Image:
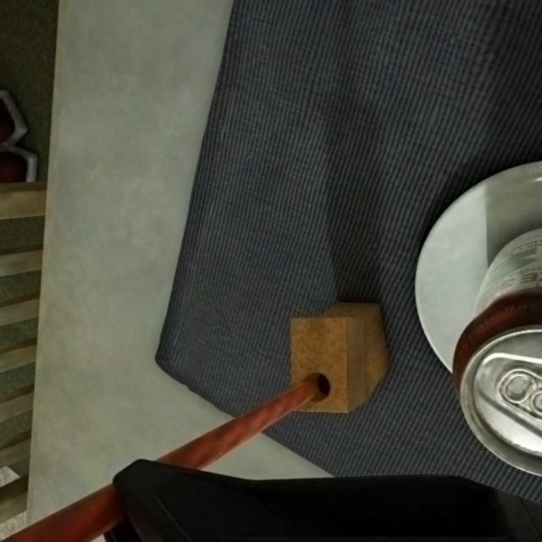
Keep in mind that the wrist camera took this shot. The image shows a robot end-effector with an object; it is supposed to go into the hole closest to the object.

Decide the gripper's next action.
Swing the object's rear end 2.1 degrees right and 5.1 degrees up in the image, pivoting on its leading end. Move the object 2.1 mm right. Then push it straight in.

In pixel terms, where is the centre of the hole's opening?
[315, 387]

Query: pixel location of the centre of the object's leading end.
[307, 390]

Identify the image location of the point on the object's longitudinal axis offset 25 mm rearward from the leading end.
[290, 400]

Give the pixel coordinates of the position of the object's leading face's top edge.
[307, 381]

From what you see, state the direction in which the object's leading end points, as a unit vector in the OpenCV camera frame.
[0.35, 0.04, 0.94]

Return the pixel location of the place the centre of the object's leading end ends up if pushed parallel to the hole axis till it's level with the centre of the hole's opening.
[311, 389]

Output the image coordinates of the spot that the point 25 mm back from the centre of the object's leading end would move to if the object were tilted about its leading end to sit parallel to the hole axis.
[292, 395]

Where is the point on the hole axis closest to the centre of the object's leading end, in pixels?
[311, 388]
